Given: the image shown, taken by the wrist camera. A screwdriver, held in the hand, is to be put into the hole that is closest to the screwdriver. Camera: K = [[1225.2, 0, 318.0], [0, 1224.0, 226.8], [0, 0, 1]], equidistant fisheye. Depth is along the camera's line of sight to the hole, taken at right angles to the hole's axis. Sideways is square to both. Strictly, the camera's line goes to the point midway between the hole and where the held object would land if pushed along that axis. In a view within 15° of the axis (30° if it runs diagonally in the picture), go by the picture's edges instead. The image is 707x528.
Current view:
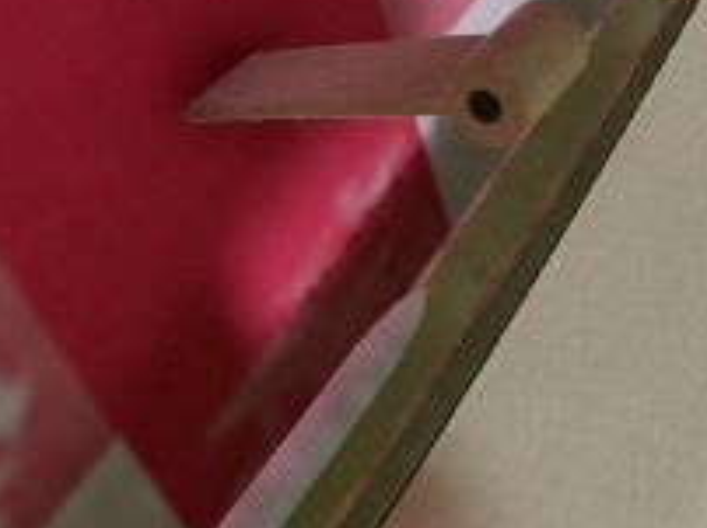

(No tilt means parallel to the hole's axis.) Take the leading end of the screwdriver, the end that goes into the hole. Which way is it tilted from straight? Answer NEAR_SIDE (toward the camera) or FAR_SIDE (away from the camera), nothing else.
FAR_SIDE
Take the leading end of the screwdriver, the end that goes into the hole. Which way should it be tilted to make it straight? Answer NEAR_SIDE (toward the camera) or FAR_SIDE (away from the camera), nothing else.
NEAR_SIDE
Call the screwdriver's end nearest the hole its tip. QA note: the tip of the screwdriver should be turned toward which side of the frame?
Right
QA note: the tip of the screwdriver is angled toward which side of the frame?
Left
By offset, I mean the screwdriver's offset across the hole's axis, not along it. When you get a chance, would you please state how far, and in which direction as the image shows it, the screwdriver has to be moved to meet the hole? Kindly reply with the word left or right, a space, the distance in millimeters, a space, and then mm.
left 9 mm
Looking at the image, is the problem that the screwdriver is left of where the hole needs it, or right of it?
It's right of it.
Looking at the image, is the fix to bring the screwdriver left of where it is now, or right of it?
The fix is to bring it left.
